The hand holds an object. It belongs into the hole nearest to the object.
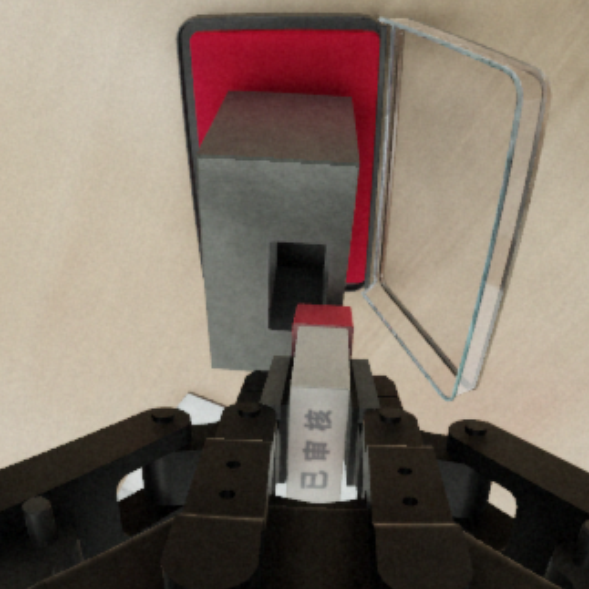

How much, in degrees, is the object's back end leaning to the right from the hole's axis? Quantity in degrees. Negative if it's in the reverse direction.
-1
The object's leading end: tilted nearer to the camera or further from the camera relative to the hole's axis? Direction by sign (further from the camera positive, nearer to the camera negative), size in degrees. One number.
25
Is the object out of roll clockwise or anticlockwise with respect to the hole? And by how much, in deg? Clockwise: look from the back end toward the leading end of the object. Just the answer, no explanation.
1° anticlockwise
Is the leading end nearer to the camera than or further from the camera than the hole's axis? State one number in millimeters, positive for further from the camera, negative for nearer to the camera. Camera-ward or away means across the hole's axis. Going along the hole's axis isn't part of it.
20.4
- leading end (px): (321, 355)
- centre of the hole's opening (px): (297, 290)
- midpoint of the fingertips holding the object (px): (319, 397)
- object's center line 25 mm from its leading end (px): (319, 385)
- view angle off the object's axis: 21°
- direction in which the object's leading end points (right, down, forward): [0.04, -0.18, 0.98]
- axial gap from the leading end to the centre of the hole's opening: 10.3 mm
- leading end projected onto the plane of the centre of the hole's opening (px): (321, 335)
